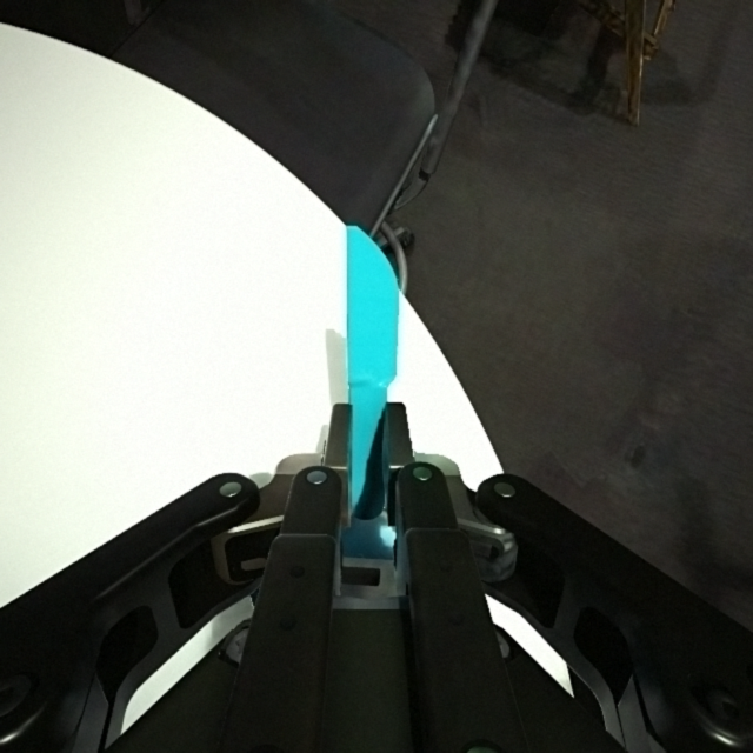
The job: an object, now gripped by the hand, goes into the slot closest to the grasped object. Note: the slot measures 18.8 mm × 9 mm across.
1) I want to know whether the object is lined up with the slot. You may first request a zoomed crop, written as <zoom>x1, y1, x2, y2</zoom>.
<zoom>250, 360, 490, 600</zoom>
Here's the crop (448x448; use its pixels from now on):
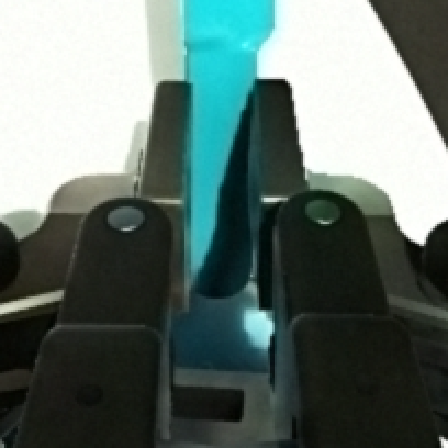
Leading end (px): (219, 294)
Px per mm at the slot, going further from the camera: 3.7
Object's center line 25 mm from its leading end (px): (220, 189)
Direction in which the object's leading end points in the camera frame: [-0.01, 0.93, 0.36]
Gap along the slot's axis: 27.1 mm
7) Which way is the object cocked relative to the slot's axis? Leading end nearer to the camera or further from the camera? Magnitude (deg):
2° further
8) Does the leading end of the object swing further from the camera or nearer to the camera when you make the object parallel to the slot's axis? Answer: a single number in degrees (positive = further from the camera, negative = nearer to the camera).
-2
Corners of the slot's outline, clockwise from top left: (159, 383), (245, 389), (242, 422), (152, 416)
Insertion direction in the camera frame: [-0.01, 0.95, 0.33]
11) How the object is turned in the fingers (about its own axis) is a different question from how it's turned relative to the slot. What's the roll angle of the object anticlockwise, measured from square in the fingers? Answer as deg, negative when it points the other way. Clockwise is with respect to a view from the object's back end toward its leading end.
+6
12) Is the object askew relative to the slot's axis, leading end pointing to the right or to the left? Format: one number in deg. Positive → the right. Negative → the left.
0
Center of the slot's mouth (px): (199, 402)
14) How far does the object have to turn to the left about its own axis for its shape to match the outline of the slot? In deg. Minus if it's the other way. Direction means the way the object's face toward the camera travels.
+11
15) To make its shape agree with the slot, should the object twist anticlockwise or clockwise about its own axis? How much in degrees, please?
11° clockwise
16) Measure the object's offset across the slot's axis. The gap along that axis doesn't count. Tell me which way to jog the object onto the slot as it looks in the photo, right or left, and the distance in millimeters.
Left, 4.1 millimeters
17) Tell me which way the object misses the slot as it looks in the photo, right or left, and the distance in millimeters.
Right, 4.1 millimeters
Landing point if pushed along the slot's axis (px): (219, 400)
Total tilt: 2°
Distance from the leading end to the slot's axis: 4.1 mm
